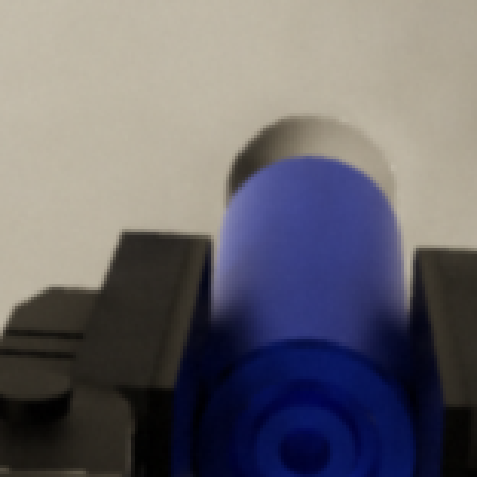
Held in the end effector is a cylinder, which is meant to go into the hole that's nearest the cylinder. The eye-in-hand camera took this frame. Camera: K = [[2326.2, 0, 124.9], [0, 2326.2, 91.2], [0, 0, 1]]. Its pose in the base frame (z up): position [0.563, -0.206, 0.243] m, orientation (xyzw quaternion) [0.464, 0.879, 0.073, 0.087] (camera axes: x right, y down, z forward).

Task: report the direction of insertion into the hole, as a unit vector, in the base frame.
[0.00, 0.00, -1.00]
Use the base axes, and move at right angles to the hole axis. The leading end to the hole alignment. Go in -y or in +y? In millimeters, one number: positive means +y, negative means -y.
1.7
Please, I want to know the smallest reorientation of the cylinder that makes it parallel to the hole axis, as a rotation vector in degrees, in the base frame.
[1, -1, 0]
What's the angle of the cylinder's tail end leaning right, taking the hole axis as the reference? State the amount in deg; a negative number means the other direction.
0
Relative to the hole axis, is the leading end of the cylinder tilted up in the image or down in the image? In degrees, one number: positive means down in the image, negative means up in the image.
-1
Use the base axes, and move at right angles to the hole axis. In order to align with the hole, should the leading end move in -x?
No
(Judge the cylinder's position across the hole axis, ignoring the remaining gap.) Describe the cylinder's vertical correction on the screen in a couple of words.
Move it down
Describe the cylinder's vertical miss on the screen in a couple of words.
Too far up
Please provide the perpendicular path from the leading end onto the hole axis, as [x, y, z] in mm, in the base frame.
[2.4, 1.7, 0.0]
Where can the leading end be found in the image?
(310, 241)
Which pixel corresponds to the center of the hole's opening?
(312, 199)
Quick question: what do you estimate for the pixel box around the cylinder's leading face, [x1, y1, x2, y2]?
[220, 154, 400, 326]
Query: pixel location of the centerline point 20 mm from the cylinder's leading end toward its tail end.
(308, 314)
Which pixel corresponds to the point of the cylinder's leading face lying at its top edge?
(311, 154)
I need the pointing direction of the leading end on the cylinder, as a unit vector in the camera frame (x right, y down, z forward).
[0.08, -0.23, 0.97]
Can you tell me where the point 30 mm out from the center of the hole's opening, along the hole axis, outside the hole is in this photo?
(310, 285)
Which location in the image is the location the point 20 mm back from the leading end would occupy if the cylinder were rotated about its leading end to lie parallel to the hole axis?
(308, 308)
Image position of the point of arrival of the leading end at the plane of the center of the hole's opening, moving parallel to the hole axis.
(311, 170)
